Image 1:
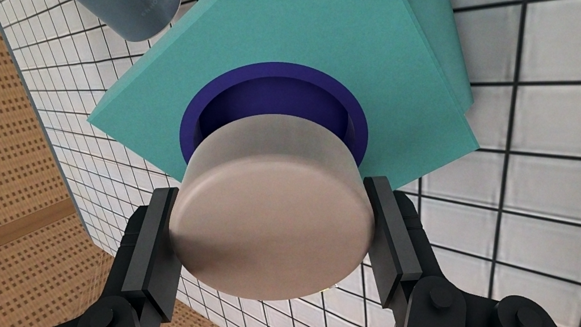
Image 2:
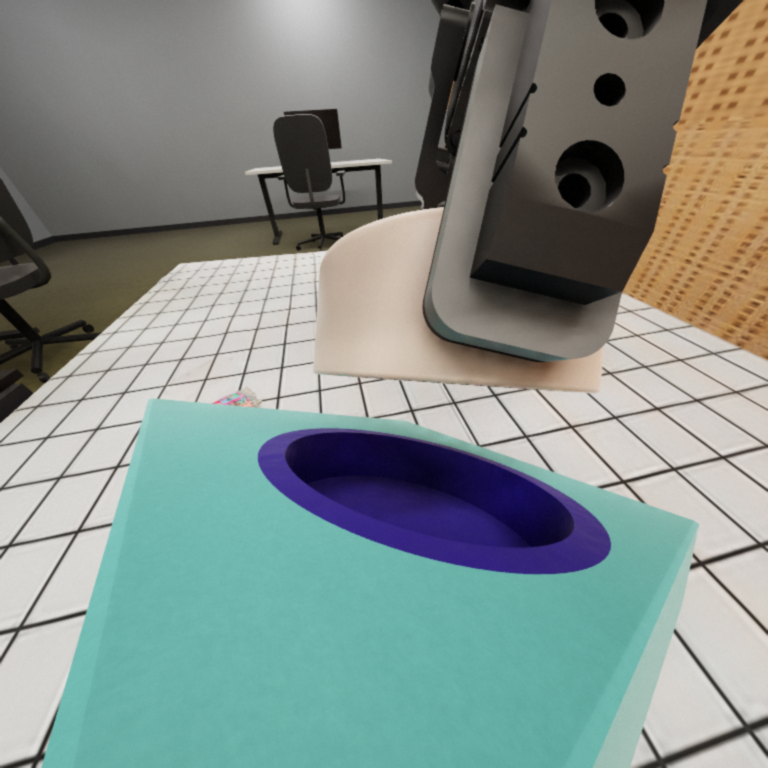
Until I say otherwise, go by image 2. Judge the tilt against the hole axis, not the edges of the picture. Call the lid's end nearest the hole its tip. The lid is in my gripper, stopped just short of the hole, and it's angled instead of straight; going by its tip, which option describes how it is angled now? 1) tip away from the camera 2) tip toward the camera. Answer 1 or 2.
1
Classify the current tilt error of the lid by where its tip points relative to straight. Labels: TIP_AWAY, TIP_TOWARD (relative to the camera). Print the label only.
TIP_AWAY
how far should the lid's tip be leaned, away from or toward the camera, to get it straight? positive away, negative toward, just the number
-1.6°
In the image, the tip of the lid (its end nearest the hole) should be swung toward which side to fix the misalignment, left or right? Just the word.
left
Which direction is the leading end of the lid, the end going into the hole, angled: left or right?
right
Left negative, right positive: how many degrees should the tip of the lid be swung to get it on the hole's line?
-7.0°
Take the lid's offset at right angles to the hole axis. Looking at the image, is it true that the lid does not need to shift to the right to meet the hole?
Yes
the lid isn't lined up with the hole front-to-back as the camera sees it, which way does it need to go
back, away from the camera
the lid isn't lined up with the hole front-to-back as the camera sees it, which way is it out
forward, toward the camera
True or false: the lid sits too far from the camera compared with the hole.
False
